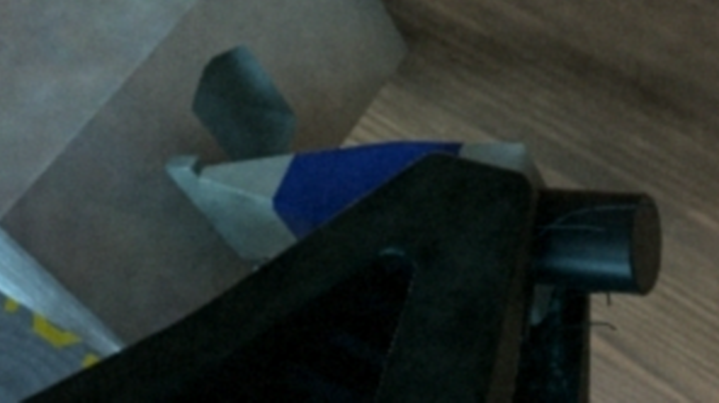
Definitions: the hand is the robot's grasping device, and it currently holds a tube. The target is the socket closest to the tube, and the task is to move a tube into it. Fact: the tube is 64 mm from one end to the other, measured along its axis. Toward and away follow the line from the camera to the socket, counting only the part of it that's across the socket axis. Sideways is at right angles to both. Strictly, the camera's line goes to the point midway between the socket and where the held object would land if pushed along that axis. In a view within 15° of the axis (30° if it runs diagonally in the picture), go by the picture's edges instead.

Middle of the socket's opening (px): (247, 113)
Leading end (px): (207, 208)
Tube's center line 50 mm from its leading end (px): (529, 234)
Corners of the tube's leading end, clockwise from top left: (171, 154), (248, 245), (241, 259), (162, 168)
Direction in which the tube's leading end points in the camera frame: [-0.85, 0.07, 0.53]
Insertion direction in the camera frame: [-0.75, -0.08, 0.65]
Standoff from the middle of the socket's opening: 2 mm
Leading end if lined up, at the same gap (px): (257, 116)
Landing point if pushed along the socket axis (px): (197, 204)
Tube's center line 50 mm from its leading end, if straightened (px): (493, 319)

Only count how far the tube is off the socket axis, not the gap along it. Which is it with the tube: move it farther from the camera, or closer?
Move it farther from the camera, 3 mm.

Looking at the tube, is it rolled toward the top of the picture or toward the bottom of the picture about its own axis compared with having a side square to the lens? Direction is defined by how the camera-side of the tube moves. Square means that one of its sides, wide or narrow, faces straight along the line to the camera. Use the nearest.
Up

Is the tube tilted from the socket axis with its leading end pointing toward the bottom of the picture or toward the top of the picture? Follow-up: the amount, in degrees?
Down, 11°

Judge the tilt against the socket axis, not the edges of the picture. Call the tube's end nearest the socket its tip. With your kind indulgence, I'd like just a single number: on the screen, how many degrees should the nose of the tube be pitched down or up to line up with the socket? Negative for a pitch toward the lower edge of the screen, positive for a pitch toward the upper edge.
+11°

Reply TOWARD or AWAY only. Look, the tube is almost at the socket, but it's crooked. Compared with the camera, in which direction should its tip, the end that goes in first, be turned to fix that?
AWAY
